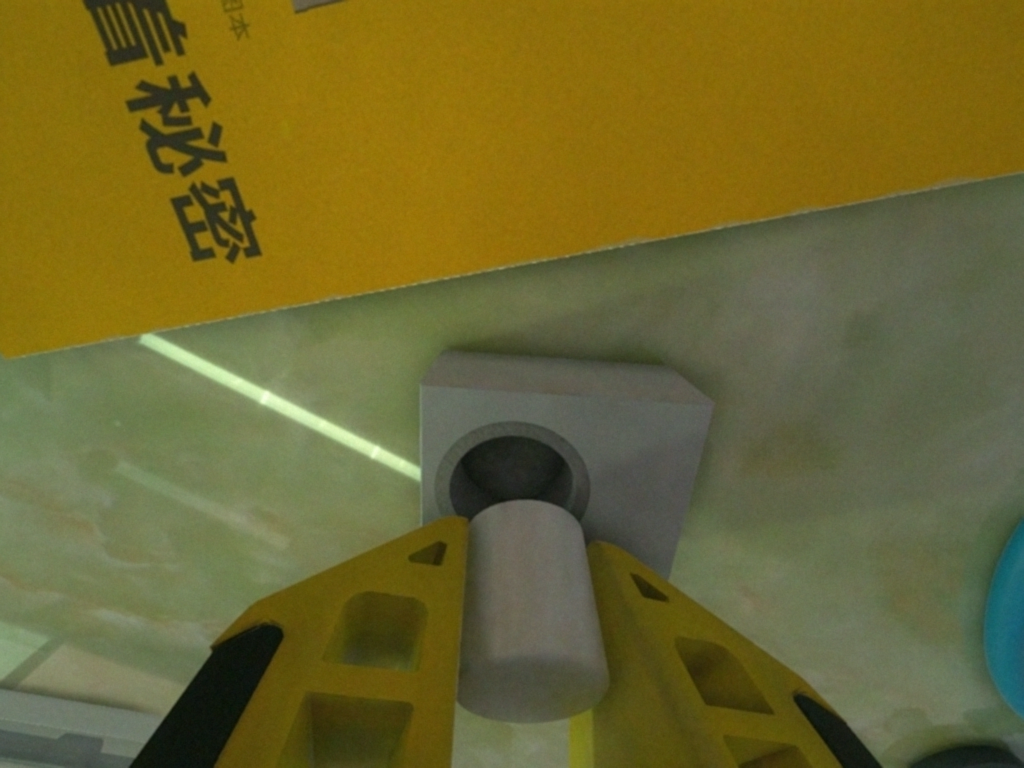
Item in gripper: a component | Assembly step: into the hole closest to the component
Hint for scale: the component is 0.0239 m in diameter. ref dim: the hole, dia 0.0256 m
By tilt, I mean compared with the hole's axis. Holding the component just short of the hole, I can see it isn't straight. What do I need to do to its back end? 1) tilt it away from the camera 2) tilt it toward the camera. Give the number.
2
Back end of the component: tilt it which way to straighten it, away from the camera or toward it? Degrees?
Toward the camera, 12.9°
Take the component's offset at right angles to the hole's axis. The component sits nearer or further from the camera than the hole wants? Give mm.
Further, 9.4 mm.
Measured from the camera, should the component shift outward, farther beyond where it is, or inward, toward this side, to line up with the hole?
Inward
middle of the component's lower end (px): [523, 540]
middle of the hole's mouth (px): [512, 492]
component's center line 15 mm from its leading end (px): [526, 617]
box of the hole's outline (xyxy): [449, 435, 575, 543]
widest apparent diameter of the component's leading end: 118 px
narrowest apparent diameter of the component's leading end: 75 px
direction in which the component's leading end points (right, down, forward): [-0.01, -0.53, 0.85]
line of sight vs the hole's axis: 34.7°
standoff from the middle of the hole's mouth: 3.1 mm
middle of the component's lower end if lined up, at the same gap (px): [512, 501]
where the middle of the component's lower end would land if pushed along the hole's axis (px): [523, 530]
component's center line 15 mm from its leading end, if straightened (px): [525, 604]
